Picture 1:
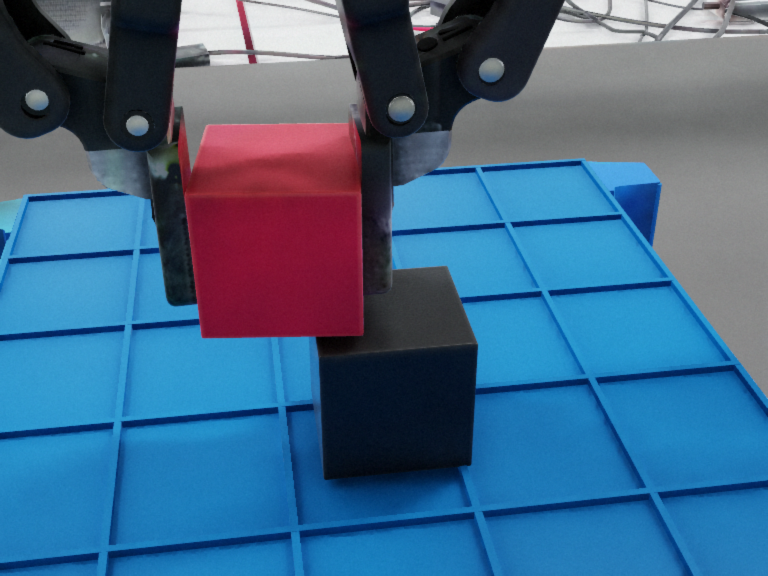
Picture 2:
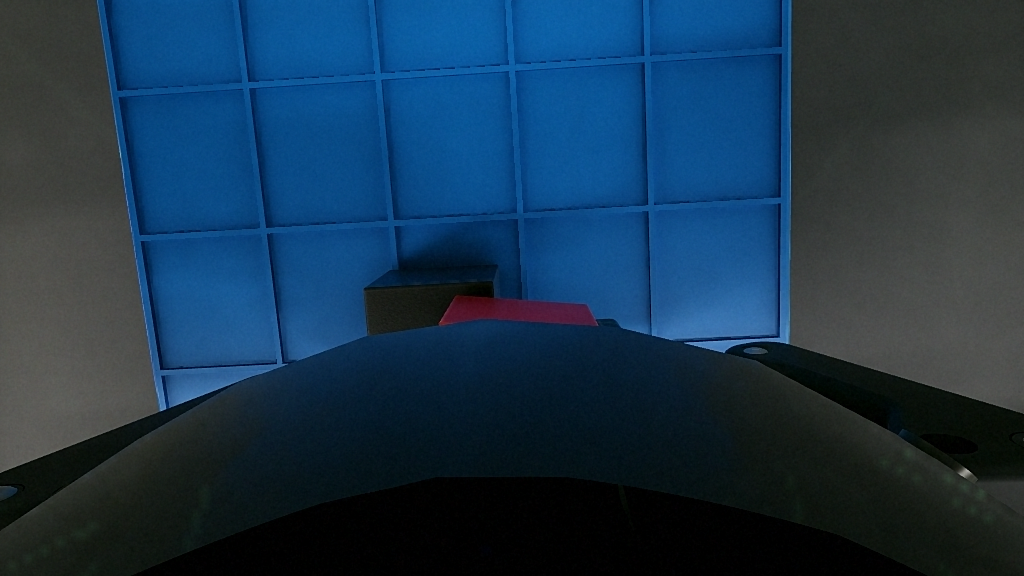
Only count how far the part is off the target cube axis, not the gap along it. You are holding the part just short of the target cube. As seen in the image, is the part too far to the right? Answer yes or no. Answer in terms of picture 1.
No
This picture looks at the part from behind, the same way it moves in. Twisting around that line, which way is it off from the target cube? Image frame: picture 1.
Clockwise.
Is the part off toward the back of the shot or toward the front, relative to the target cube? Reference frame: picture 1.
Toward the back
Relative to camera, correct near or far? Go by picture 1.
Near
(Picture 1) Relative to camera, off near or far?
Far
